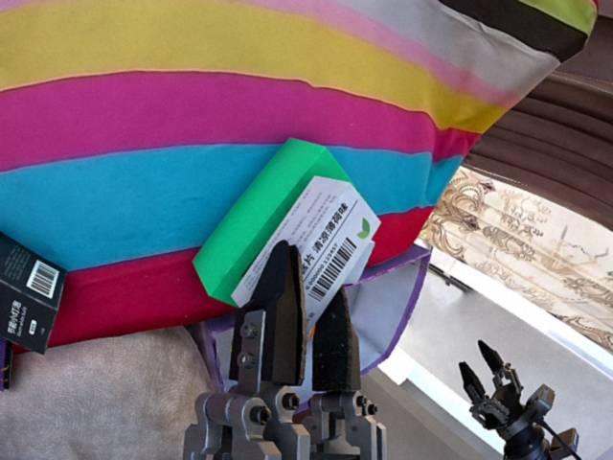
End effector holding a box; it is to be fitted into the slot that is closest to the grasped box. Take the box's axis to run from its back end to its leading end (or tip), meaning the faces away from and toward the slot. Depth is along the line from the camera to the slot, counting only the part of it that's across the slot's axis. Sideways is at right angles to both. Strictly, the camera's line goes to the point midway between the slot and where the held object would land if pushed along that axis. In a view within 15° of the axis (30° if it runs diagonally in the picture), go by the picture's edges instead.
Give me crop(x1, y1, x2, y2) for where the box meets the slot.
crop(130, 120, 360, 350)
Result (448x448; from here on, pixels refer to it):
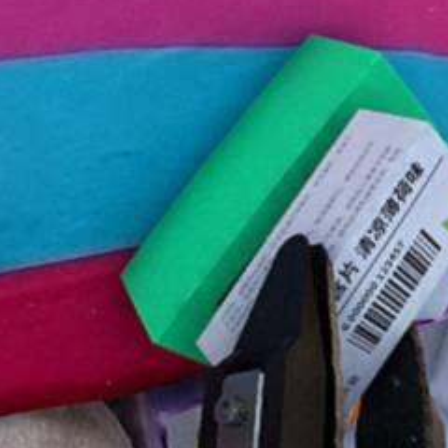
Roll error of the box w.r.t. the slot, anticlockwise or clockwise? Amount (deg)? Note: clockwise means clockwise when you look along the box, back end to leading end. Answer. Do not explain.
0.8 degrees clockwise
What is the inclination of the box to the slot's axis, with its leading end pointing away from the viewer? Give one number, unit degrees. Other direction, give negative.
5.4
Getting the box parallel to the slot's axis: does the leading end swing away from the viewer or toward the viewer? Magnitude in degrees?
5.4 degrees toward
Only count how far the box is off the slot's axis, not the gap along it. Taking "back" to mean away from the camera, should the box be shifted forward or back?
back
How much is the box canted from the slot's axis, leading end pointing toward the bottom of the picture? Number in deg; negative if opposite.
6.2
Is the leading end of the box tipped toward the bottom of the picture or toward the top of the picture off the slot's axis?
down
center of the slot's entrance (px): [319, 241]
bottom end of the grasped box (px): [318, 254]
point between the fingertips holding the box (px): [345, 273]
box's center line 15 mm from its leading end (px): [351, 273]
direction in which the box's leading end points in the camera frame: [-0.58, -0.27, 0.77]
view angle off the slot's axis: 43.5 degrees
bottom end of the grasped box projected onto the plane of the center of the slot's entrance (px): [291, 231]
